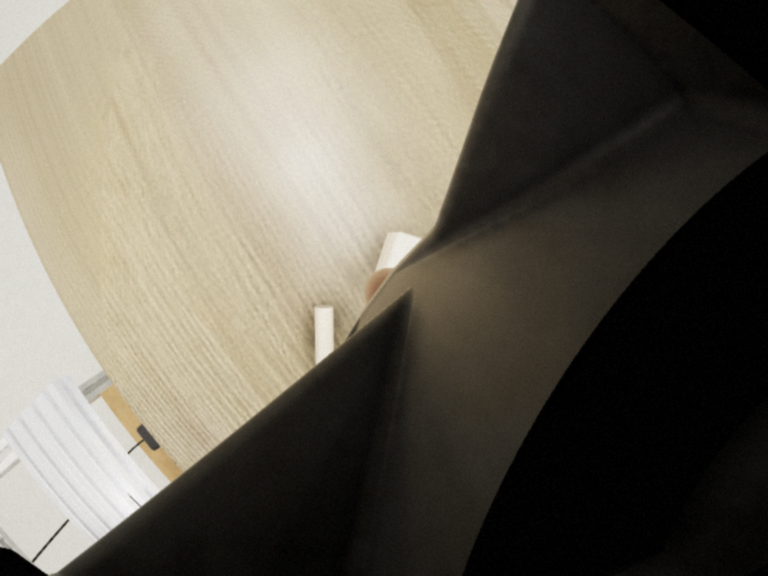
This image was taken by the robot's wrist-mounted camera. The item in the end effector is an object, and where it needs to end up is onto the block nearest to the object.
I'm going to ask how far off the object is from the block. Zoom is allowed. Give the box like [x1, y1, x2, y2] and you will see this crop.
[250, 130, 510, 390]
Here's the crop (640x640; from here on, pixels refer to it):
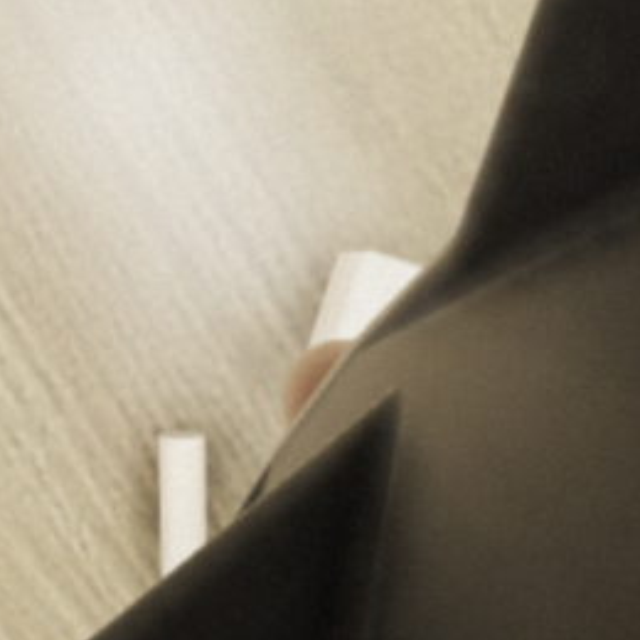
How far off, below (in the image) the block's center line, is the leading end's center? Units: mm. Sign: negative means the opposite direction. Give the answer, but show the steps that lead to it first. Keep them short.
Leading end at [341, 398], block at [421, 356]
Gap along the axis ≈ 24.3 mm
Pushed straight on, it lands at [318, 379]
Its miss has a component of 21.4 px toward the bottom of the picture
Scale that way ≈ 5.89 px/mm
Offset = 21.4 / 5.89 = 3.6 mm
Final answer: +3.6
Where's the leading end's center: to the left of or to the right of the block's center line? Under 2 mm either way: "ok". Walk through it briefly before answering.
Leading end at [341, 398], block at [421, 356]
Gap along the axis ≈ 24.3 mm
Pushed straight on, it lands at [318, 379]
Its miss has a component of 103.8 px to the left
Scale that way ≈ 5.81 px/mm
Offset = 103.8 / 5.81 = 17.9 mm
Final answer: left
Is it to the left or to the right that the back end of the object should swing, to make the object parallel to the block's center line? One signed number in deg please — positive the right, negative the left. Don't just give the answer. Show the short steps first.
Leading end at [341, 398]
10 mm back along its center line: [352, 409]
If it were straight, that would be at [353, 408]
The difference has a component of 0.8 px to the left
At about 7.39 px/mm, that's 0.8 / 7.39 = 0.1 mm
Its back end leans asin(0.1 / 10) = 1° that way, so its leading end points to the right
Final answer: +1
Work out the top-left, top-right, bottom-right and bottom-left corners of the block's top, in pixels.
[365, 246], [526, 302], [474, 460], [312, 411]
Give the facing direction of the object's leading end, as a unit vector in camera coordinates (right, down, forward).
[-0.14, -0.14, 0.98]
